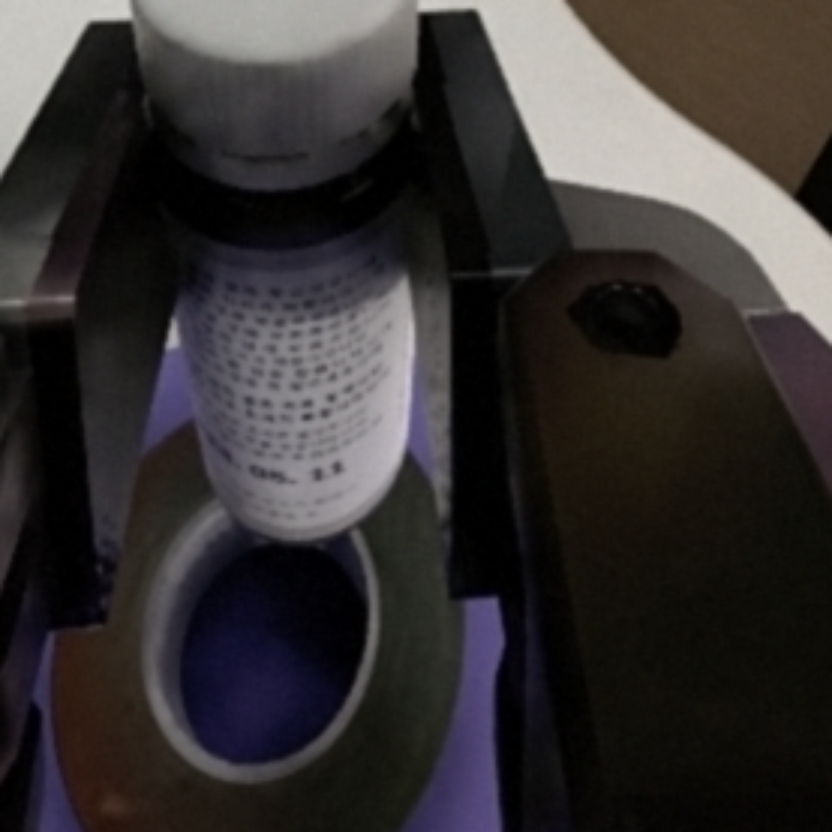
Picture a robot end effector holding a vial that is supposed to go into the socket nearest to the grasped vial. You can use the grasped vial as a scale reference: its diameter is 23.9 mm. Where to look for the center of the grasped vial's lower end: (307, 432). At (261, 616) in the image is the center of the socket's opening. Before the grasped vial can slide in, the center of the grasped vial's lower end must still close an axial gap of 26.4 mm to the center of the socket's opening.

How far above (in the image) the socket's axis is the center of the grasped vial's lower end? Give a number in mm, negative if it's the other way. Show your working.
Bottom at (307, 432), socket at (261, 616)
Gap along the axis ≈ 26.4 mm
Pushed straight in, it lands at (313, 499)
Its miss has a component of 117.6 px up in the image
Scale that way ≈ 9.41 px/mm
Offset = 117.6 / 9.41 = 12.5 mm
So: +12.5
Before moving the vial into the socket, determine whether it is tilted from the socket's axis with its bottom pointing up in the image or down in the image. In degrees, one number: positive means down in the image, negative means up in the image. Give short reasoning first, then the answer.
Bottom at (307, 432)
50 mm back along its center line: (290, 180)
If it were straight, that would be at (287, 231)
The difference has a component of 52.1 px up in the image
At about 11.05 px/mm, that's 52.1 / 11.05 = 4.7 mm
Its upper end leans asin(4.7 / 50) = 5° that way, so its bottom points down in the image
So: +5
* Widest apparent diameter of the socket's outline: 275 px
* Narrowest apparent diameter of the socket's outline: 210 px
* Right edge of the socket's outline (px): (368, 617)
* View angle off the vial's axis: 22°
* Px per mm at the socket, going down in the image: 10.2
